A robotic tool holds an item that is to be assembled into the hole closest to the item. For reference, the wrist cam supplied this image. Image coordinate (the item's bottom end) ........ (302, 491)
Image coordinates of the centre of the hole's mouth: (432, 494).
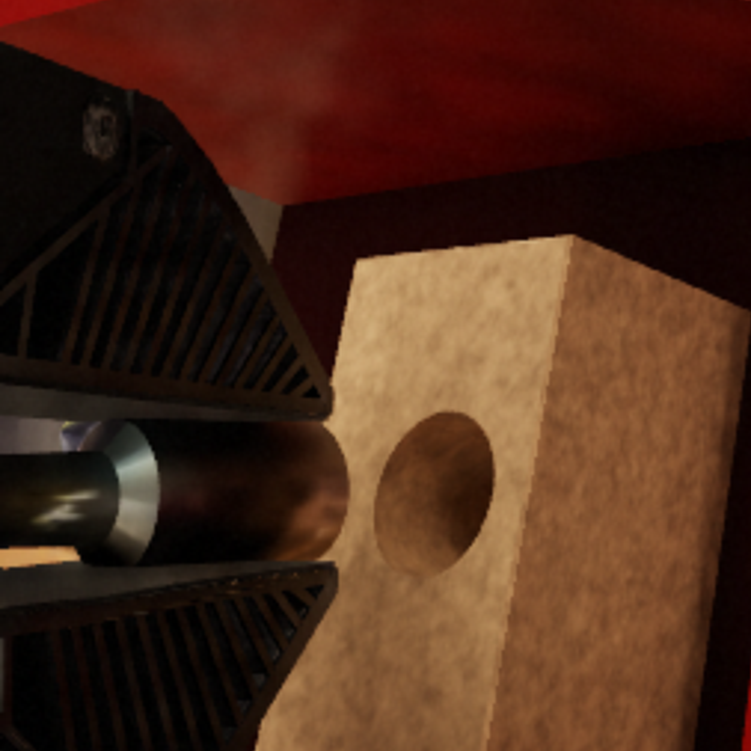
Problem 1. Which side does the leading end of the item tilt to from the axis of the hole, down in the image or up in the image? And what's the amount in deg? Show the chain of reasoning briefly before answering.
Leading end at (302, 491)
30 mm back along its center line: (28, 500)
If it were straight, that would be at (41, 428)
The difference has a component of 73.3 px down in the image
At about 11.28 px/mm, that's 73.3 / 11.28 = 6.5 mm
Its rear end leans asin(6.5 / 30) = 13° that way, so its leading end points up in the image
Answer: up, 13 degrees

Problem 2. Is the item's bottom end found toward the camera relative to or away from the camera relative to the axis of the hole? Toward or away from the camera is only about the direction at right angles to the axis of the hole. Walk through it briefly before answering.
Leading end at (302, 491), hole at (432, 494)
Gap along the axis ≈ 12.3 mm
Pushed straight in, it lands at (392, 513)
Its miss has a component of 33.0 px away from the camera
Scale that way ≈ 6.09 px/mm
Offset = 33.0 / 6.09 = 5.4 mm
Answer: away
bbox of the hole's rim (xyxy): [373, 411, 494, 579]
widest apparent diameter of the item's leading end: 145 px
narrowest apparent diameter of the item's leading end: 92 px
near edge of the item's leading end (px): (348, 503)
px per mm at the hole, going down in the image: 9.5
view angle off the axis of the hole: 49 degrees
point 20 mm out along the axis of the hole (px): (283, 455)
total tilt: 13 degrees
